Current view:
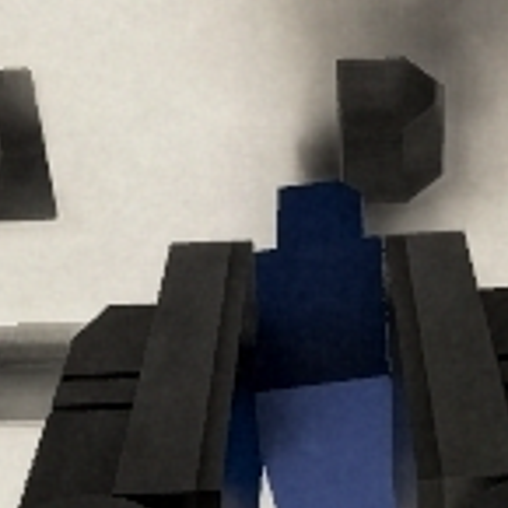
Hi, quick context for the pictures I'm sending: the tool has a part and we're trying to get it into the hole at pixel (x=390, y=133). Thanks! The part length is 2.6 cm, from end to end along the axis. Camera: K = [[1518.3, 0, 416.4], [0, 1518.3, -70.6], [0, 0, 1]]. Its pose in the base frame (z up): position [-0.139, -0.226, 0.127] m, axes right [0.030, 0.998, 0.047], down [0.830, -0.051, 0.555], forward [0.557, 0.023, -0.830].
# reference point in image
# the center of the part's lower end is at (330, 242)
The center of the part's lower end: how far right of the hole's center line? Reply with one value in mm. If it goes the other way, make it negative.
-6.1
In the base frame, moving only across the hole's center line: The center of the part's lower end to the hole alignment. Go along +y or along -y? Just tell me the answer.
+y
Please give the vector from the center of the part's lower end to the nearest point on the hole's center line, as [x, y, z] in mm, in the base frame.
[-10.9, 6.5, 0.0]
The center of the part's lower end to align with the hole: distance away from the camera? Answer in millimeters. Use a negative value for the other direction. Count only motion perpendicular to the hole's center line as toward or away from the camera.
-11.1
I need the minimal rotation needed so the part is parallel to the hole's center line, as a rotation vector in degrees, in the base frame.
[1, 0, 0]
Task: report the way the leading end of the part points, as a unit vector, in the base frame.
[0.00, -0.01, -1.00]
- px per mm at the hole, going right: 10.2
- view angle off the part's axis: 45.4°
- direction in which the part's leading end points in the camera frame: [-0.06, -0.56, 0.83]
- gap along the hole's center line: 3.4 mm
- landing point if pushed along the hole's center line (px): (330, 218)
